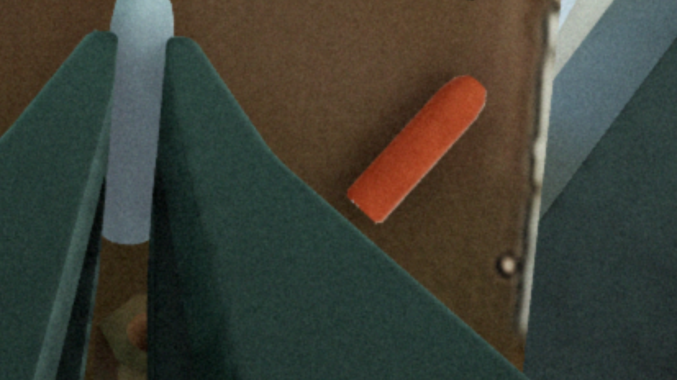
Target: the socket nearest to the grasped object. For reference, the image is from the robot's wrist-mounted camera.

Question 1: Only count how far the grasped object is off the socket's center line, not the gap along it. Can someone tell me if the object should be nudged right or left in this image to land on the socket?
It should be nudged right.
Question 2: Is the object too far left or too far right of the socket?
left
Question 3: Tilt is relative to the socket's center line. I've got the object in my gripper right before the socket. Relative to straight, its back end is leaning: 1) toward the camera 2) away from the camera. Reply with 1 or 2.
2
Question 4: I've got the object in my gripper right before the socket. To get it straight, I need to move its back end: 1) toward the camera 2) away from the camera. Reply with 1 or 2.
1
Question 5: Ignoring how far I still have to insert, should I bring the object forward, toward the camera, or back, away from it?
I should bring it forward.
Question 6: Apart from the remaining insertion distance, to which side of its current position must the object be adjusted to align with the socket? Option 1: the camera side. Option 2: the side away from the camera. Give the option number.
1
